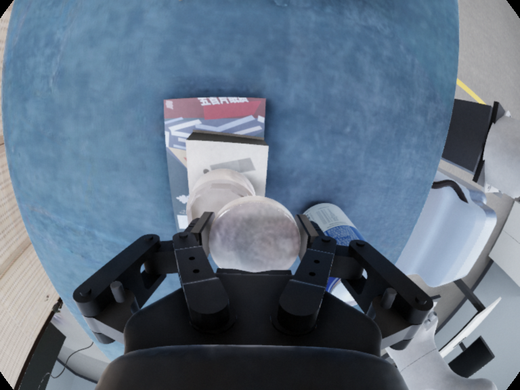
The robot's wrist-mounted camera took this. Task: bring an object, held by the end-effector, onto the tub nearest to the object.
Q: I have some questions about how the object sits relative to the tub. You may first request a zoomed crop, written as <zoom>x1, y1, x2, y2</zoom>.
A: <zoom>150, 80, 380, 310</zoom>
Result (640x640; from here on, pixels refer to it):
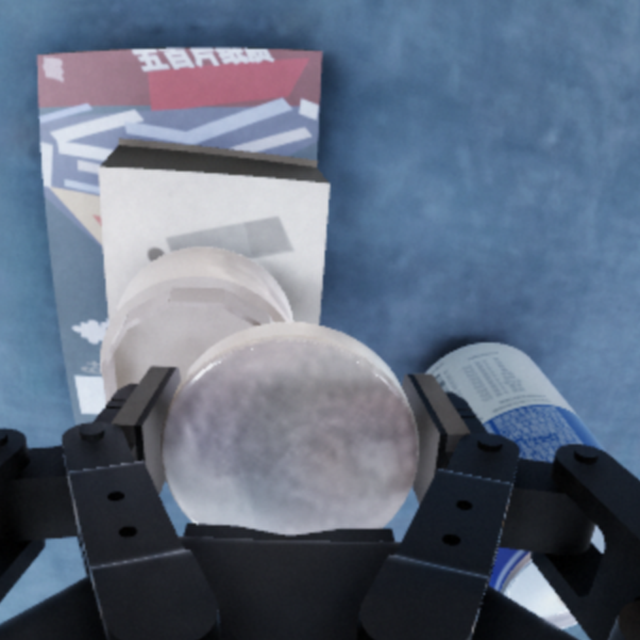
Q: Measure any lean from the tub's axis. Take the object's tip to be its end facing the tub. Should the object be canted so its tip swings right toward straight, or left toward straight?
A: Left
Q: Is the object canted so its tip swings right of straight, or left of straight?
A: Right
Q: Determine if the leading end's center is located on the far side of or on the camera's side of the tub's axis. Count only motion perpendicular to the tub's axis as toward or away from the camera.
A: Far side
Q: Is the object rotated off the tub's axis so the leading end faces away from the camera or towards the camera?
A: Away
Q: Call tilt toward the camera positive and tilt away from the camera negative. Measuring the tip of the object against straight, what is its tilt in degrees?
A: -9°
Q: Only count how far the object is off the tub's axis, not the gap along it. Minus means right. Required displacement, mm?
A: 23 mm
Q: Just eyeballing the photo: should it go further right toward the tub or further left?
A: It should go further left.
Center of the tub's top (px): (197, 390)
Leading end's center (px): (290, 436)
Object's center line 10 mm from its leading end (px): (289, 457)
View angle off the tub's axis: 32°
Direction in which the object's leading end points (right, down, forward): [-0.01, -0.28, 0.96]
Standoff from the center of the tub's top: 19 mm
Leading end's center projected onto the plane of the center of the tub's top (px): (284, 395)
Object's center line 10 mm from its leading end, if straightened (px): (293, 462)
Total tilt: 10°
